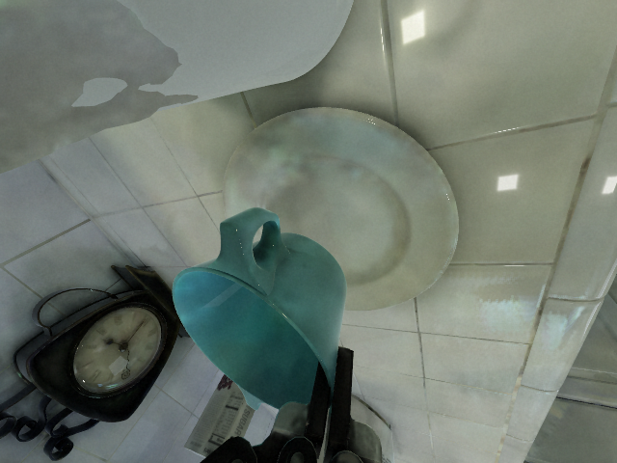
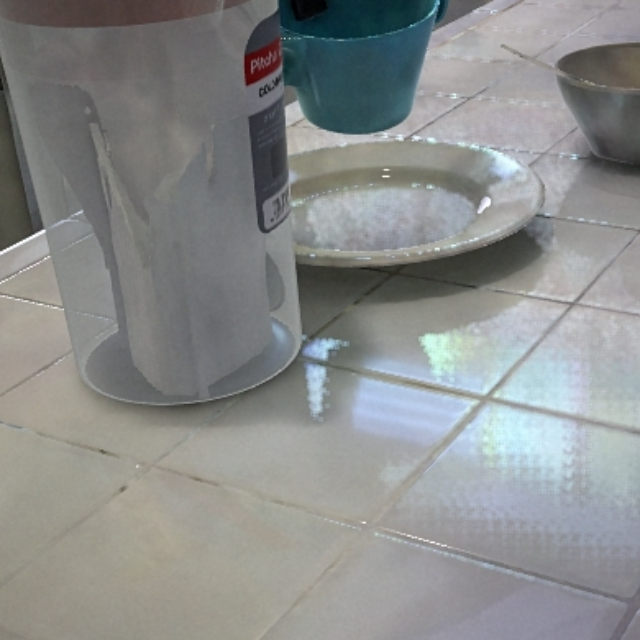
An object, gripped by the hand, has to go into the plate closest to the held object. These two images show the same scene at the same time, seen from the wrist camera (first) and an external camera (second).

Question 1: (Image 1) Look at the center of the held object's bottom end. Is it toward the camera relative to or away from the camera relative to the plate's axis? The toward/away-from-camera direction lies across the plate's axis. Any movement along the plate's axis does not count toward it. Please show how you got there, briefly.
Image 1: leading end at [302, 272], plate at [324, 238]
Image 2: leading end at [358, 109], plate at [375, 192]
Let g be the gap along the axis, d the offset away from image 1's camera, and s the offset to the right in image 1
s ≈ -4.5 mm
In image 1 it looks 29.1 mm out along the axis: 0.65 g + 0.76 d + 0.01 s = 29.1
In image 2 it looks 49.1 mm out along the axis: 0.94 g + 0.14 d + 0.32 s = 49.1
Solving: g = 55.1 mm, d = -8.7 mm
So: toward
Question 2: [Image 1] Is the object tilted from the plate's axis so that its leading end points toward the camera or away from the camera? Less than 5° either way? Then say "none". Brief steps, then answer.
Leading end at [302, 272]
50 mm back along its center line: [260, 327]
If it were straight, that would be at [272, 336]
The difference has a component of 1.6 px toward the camera
At about 0.81 px/mm, that's 1.6 / 0.81 = 2.0 mm
Its tail end leans asin(2.0 / 50) = 2° that way, so its leading end points away from the camera
So: none
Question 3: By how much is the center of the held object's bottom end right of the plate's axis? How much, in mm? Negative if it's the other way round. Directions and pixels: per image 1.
-4.5
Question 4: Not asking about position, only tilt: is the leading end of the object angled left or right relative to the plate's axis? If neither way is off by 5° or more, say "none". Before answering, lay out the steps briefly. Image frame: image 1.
Leading end at [302, 272]
50 mm back along its center line: [260, 327]
If it were straight, that would be at [272, 336]
The difference has a component of 14.6 px left
At about 1.8 px/mm, that's 14.6 / 1.8 = 8.1 mm
Its tail end leans asin(8.1 / 50) = 9° that way, so its leading end points right
So: right
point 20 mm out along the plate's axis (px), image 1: [318, 252]
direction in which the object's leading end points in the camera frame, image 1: [0.45, -0.47, 0.76]
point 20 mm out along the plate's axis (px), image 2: [373, 161]
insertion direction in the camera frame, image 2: [0.06, 0.87, 0.49]
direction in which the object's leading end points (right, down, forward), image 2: [0.02, 0.78, 0.63]
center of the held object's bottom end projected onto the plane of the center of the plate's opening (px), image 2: [365, 197]
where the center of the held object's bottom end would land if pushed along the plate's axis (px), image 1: [323, 229]
